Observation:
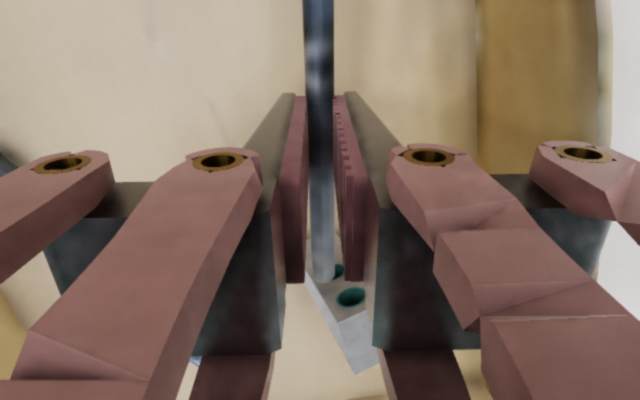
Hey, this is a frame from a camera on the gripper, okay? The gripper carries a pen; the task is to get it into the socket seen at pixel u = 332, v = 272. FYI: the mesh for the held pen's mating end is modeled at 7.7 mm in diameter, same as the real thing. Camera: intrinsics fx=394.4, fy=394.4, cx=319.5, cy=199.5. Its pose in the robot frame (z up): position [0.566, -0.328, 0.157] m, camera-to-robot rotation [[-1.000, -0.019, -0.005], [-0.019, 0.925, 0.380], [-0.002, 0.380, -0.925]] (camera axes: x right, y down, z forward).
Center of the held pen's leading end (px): (323, 277)
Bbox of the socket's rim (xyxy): [321, 265, 344, 279]
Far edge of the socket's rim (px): (330, 266)
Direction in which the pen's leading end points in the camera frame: [0.02, 0.90, 0.44]
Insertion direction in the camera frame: [0.28, 0.89, 0.36]
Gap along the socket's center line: 3.3 mm
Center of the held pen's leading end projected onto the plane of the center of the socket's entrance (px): (326, 285)
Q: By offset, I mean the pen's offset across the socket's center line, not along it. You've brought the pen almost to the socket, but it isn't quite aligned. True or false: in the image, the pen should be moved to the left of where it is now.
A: False
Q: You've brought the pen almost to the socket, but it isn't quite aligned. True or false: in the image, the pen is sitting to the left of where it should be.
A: True
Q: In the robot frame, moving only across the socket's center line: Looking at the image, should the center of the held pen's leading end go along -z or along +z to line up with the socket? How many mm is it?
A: 6.9 mm -z
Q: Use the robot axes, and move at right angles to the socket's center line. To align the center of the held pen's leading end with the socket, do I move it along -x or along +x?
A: -x
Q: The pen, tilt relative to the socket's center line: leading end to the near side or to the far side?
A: Far side
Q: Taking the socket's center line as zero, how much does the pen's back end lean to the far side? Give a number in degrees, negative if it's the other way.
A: -6.2
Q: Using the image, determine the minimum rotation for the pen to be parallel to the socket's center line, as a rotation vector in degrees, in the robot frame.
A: [4, 1, 15]
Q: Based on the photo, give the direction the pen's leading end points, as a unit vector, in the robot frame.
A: [-0.04, 1.00, -0.06]
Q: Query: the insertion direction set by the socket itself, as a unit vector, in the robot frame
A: [-0.30, 0.96, 0.00]
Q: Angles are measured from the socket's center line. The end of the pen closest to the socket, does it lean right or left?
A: It leans left.
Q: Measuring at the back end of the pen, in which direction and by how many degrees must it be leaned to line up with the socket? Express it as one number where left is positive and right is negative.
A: +14.1°
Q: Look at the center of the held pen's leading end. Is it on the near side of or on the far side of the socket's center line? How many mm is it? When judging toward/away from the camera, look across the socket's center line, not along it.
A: 6.4 mm to the near side
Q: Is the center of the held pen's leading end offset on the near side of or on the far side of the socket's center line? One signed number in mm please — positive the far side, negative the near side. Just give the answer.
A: -6.4
